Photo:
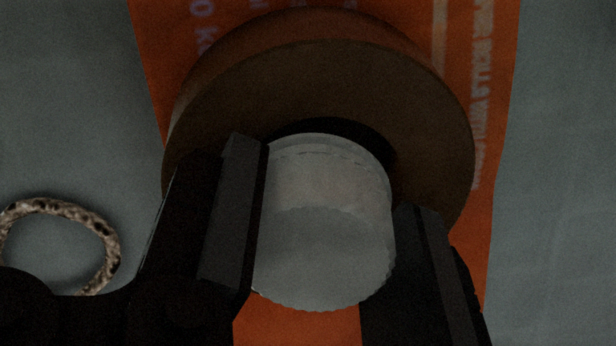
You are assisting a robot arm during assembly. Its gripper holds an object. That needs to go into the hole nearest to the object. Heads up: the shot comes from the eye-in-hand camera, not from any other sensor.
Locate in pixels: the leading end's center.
(313, 198)
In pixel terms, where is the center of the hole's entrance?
(322, 190)
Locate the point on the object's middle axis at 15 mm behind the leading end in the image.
(314, 250)
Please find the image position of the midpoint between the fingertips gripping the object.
(316, 228)
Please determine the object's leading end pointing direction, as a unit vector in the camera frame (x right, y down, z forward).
[0.00, -0.59, 0.81]
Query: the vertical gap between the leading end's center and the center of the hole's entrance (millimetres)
2 mm
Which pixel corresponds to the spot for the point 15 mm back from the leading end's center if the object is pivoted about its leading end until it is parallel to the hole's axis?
(323, 247)
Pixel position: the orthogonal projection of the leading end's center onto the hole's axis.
(323, 196)
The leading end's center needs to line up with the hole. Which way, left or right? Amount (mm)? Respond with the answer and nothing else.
Right, 2 mm
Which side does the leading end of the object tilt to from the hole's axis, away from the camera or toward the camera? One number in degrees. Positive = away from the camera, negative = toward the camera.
-1
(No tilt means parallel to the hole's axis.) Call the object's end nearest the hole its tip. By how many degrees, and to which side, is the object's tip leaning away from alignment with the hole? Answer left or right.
7 degrees, right
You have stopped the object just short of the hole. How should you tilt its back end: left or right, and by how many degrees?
Right, 7°
